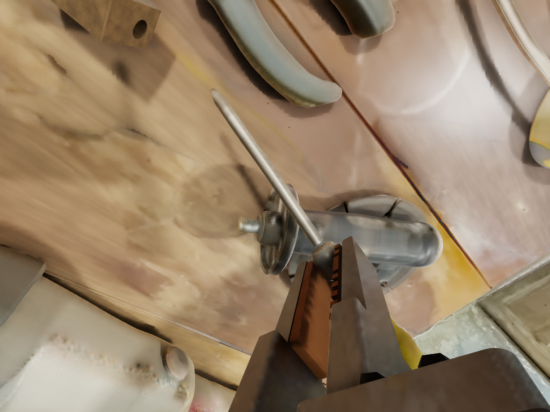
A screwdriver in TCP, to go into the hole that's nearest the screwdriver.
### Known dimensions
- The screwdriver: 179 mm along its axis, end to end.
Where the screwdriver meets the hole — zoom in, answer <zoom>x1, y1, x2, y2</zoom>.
<zoom>80, 0, 290, 210</zoom>
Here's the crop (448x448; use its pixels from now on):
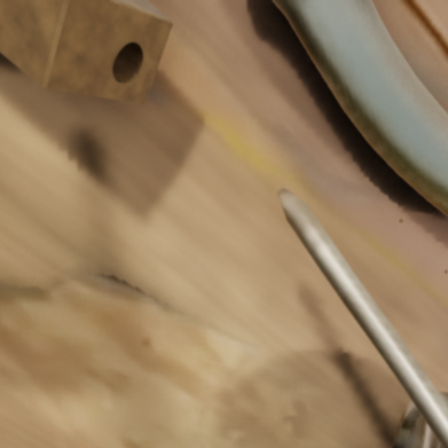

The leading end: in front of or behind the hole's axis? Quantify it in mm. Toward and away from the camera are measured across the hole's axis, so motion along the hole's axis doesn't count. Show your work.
Leading end at (281, 189), hole at (127, 63)
Gap along the axis ≈ 32.9 mm
Pushed straight in, it lands at (135, 69)
Its miss has a component of 9.2 px away from the viewer
Scale that way ≈ 4.34 px/mm
Offset = 9.2 / 4.34 = 2.1 mm
Answer: behind, 2.1 mm

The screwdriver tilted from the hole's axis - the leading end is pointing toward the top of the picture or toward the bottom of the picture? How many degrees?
up, 16°

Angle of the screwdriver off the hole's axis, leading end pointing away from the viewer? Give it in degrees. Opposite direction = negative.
4
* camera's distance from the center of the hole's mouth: 12.8 cm
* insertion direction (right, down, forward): [-0.77, -0.63, -0.02]
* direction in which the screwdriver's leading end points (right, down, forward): [-0.56, -0.83, 0.00]
